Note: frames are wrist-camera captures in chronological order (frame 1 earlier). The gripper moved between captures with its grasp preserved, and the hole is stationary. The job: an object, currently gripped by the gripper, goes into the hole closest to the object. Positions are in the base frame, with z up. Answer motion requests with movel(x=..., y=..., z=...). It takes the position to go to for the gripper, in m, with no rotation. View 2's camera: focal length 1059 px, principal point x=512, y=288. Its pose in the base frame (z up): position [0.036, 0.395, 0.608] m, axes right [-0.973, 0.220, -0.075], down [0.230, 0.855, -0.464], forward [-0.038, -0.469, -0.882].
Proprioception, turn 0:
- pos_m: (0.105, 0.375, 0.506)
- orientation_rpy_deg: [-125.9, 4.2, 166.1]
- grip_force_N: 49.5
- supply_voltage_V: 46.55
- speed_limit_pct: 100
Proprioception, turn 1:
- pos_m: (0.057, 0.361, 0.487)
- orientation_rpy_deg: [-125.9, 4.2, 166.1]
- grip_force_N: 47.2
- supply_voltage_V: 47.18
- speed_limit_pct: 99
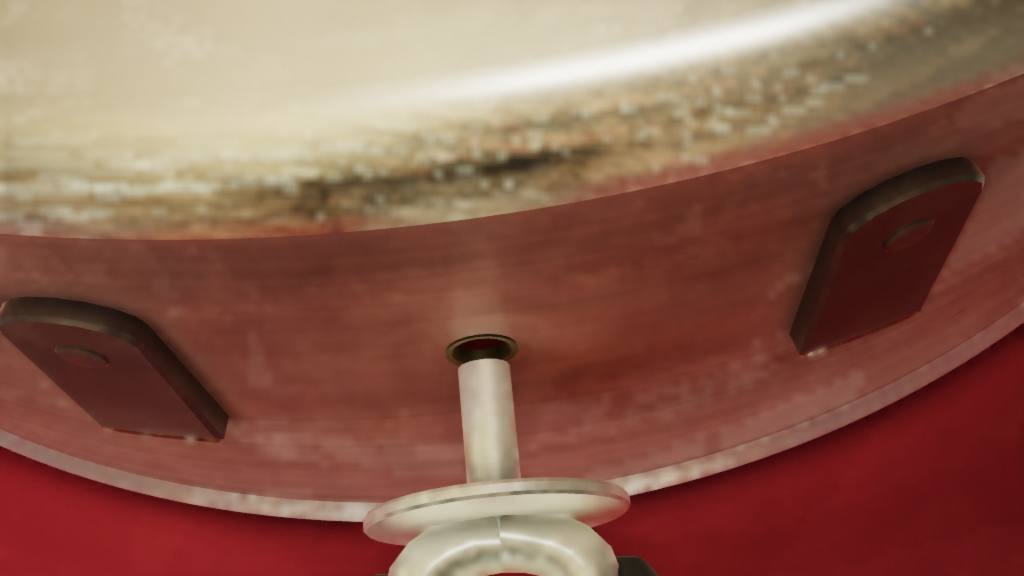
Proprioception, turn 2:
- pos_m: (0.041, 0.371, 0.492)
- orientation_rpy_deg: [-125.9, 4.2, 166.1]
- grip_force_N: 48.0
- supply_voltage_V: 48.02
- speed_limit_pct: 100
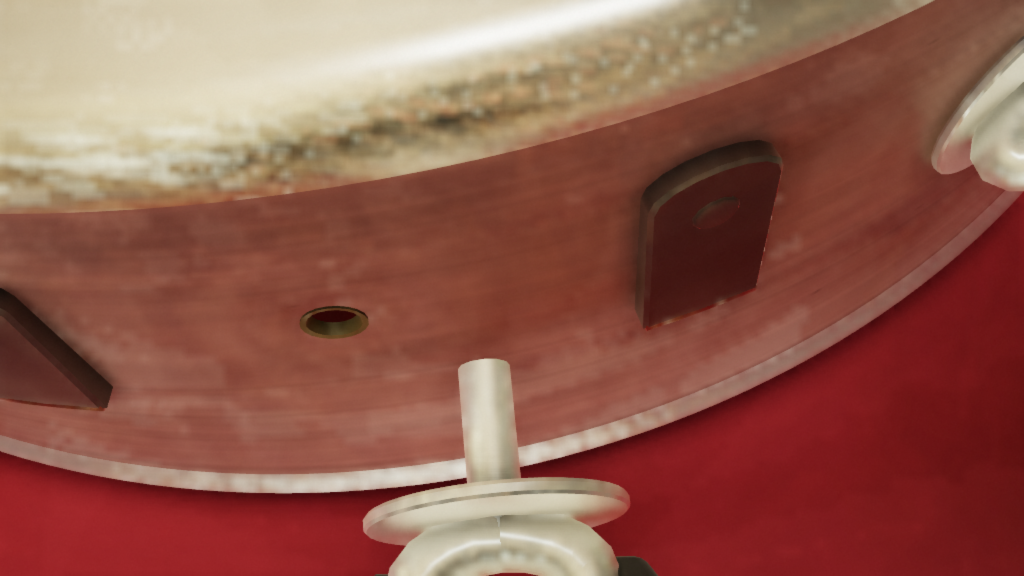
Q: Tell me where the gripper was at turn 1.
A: (0.057, 0.361, 0.487)
